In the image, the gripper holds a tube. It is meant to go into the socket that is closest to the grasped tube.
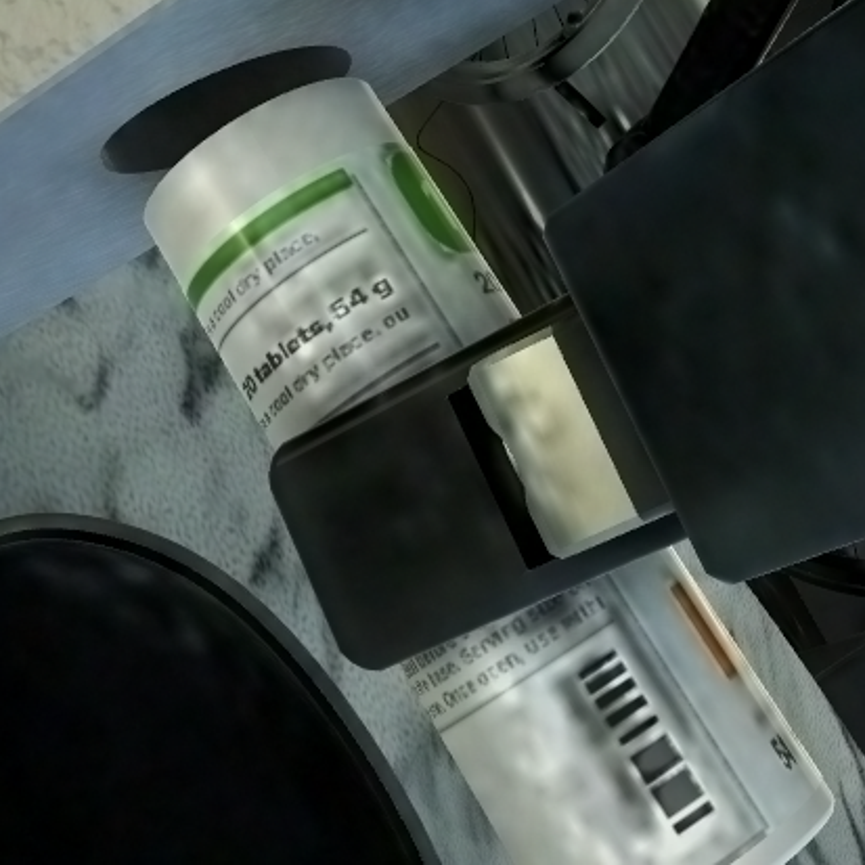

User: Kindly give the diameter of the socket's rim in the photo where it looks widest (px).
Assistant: 272

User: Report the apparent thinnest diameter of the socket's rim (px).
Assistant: 76

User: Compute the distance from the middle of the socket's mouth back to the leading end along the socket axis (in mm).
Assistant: 6

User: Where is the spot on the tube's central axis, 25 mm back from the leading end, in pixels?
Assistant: (379, 352)

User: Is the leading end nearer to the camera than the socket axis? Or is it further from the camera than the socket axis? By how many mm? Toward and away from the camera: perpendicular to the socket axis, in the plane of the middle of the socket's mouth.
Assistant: 1 mm further

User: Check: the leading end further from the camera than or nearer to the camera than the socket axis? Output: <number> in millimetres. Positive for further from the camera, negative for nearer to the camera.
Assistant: +1

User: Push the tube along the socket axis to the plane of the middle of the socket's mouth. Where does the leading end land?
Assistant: (239, 109)

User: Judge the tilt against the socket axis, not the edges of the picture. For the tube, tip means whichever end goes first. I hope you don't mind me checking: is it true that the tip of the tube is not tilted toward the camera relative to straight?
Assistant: Yes

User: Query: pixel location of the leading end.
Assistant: (259, 157)

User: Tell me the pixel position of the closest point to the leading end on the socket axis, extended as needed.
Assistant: (247, 160)

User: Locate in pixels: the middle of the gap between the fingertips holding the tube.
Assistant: (394, 529)

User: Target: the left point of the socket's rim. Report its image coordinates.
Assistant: (101, 165)

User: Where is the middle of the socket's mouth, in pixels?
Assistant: (227, 111)

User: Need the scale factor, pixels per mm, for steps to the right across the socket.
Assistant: 9.2

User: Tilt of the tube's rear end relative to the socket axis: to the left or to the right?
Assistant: right
